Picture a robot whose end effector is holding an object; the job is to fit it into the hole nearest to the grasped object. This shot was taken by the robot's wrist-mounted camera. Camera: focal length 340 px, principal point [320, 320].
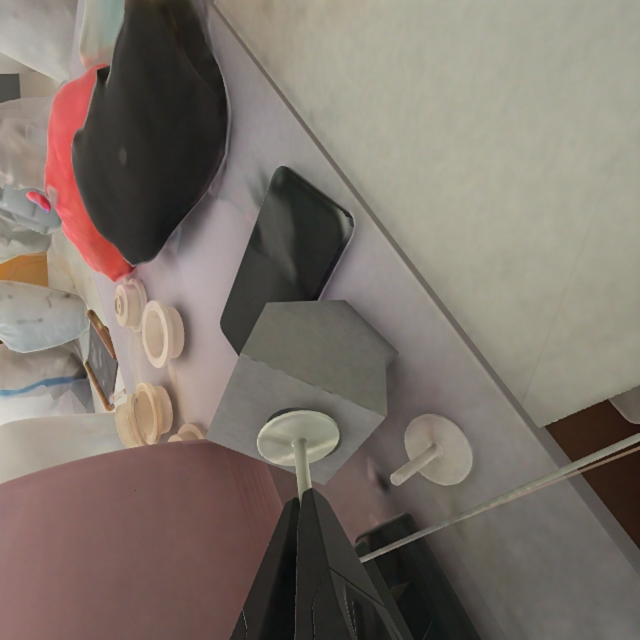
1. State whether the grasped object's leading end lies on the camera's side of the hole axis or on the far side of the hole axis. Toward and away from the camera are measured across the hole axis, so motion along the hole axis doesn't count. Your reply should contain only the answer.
Camera's side
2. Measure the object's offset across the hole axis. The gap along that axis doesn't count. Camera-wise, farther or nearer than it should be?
Nearer
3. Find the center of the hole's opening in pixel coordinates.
[303, 434]
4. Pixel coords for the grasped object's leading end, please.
[298, 437]
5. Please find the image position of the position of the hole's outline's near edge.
[309, 408]
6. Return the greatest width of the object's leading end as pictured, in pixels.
82 px
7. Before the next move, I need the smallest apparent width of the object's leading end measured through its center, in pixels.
51 px
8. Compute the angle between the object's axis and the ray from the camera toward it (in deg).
54 degrees
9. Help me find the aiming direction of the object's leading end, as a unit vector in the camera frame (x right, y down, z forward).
[-0.15, -0.56, 0.81]
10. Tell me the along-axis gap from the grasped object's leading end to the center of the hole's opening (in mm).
7.3 mm
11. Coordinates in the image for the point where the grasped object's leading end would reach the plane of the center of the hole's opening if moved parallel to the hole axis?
[301, 423]
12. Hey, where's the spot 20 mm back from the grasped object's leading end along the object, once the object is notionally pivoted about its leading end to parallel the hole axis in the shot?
[288, 481]
